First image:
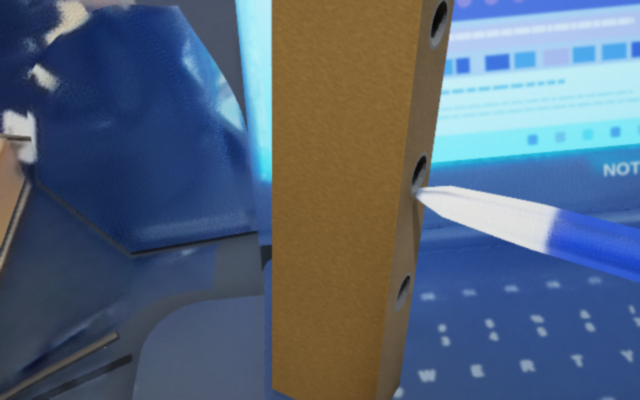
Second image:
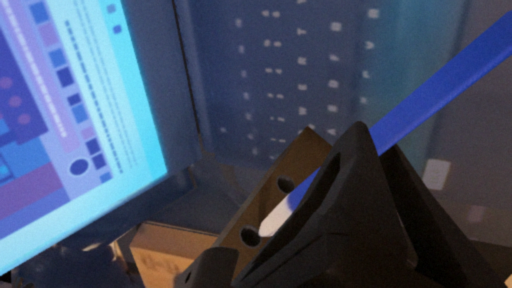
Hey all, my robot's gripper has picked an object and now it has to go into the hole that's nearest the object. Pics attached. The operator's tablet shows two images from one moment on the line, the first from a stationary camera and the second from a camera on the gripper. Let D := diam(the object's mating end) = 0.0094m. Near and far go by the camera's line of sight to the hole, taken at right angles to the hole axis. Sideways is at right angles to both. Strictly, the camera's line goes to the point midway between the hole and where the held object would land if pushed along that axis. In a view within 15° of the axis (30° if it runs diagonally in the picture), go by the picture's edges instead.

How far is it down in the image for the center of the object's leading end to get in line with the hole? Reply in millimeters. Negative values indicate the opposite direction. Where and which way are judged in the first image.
-5.0
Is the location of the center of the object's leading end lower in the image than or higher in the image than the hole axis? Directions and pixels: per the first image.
Lower
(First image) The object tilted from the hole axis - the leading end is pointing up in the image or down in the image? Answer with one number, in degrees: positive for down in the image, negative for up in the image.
1
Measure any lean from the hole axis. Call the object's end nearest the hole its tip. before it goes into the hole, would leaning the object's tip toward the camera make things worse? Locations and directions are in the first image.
no
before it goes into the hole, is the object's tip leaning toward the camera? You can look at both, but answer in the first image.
no
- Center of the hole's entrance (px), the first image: [419, 174]
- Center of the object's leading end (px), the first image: [417, 193]
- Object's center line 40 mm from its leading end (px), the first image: [571, 236]
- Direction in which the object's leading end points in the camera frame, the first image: [-0.87, -0.27, 0.42]
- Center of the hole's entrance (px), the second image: [250, 236]
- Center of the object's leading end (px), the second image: [260, 234]
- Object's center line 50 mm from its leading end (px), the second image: [317, 188]
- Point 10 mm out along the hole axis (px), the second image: [260, 227]
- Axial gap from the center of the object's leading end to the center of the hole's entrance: 1.4 mm
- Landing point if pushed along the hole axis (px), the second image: [259, 235]
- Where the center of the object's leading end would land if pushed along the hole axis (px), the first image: [413, 191]
